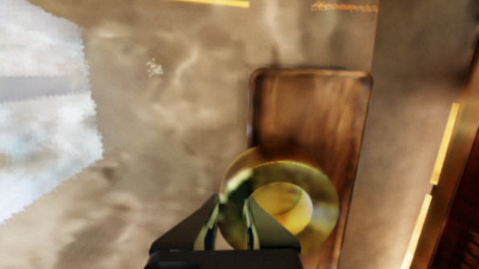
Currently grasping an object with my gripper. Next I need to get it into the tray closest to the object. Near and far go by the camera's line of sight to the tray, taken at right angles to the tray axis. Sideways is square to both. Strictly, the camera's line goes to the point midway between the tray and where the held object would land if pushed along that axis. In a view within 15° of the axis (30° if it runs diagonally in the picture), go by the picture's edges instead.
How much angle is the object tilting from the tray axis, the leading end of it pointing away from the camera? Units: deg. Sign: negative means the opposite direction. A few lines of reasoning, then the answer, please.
If it were straight, the object would be seen about 36° from end-on
It's seen about 37° from end-on
Its back end leans 37 - 36 = 1° away from the camera, so its leading end points toward the camera
Answer: -1
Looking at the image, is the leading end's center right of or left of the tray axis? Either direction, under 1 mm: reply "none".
Left
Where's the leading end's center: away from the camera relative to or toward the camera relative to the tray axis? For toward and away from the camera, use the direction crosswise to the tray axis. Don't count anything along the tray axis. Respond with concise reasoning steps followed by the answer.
Leading end at (272, 189), tray at (301, 192)
Gap along the axis ≈ 7.7 mm
Pushed straight in, it lands at (270, 185)
Its miss has a component of 19.5 px toward the camera
Scale that way ≈ 0.83 px/mm
Offset = 19.5 / 0.83 = 23.5 mm
Answer: Toward
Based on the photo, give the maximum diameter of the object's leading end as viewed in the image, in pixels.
103 px
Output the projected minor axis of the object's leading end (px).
87 px
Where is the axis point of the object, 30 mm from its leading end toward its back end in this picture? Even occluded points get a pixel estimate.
(277, 212)
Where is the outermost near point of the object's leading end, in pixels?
(251, 147)
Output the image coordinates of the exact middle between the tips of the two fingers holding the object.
(233, 201)
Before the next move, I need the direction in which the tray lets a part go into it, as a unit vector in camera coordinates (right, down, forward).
[-0.10, -0.26, 0.96]
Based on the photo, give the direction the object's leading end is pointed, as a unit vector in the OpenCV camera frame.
[-0.05, -0.29, 0.96]
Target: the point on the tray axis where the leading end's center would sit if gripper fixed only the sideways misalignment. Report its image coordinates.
(304, 197)
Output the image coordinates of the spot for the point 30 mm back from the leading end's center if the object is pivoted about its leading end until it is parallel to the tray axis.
(279, 211)
